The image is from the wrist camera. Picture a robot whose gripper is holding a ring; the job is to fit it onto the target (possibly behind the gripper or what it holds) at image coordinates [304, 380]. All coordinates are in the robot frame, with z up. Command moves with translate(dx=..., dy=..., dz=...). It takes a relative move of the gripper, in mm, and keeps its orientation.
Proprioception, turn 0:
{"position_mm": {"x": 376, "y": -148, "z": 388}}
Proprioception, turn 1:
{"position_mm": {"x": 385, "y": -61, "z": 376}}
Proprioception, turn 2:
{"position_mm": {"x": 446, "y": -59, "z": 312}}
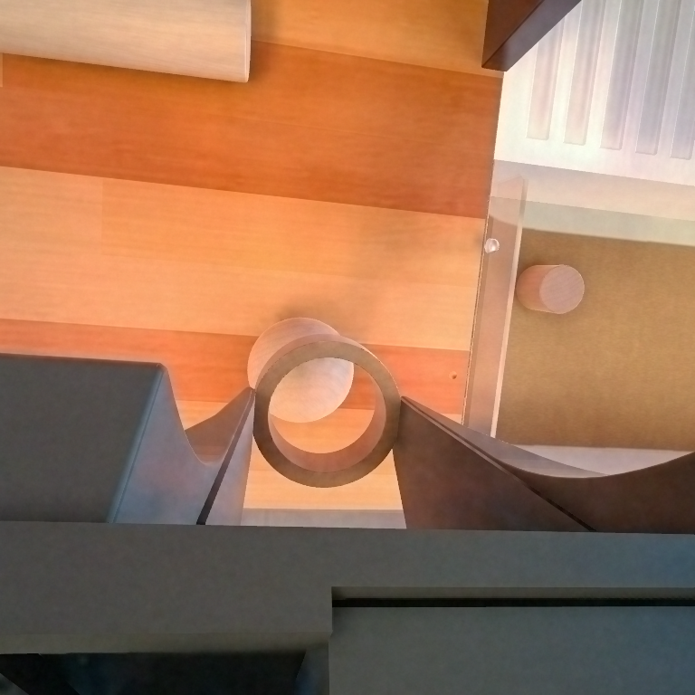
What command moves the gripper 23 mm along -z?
translate(dx=0, dy=0, dz=-23)
